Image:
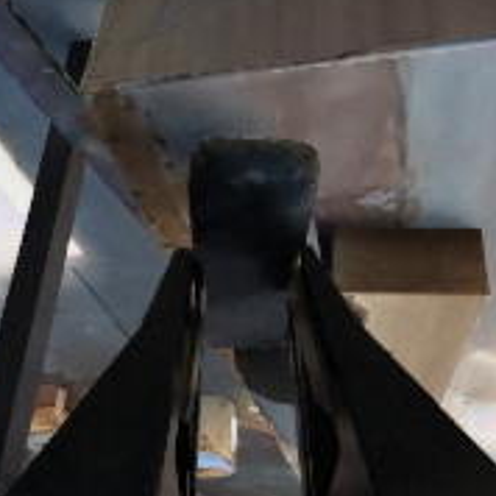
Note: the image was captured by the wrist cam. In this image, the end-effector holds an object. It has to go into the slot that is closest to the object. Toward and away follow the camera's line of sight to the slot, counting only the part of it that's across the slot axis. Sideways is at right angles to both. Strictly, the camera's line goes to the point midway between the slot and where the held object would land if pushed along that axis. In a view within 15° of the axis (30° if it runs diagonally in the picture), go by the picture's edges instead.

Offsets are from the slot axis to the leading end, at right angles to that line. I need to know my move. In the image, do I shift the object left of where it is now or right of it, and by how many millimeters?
Right of it, 14.7 mm
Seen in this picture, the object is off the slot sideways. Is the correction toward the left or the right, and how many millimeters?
Toward the right, 14.7 mm
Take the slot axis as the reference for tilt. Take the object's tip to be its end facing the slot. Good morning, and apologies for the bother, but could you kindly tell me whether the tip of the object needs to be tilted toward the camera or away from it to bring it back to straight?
Toward
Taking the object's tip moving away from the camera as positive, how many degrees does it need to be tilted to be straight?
-8°
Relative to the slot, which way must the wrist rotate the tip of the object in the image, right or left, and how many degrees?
Right, 15 degrees
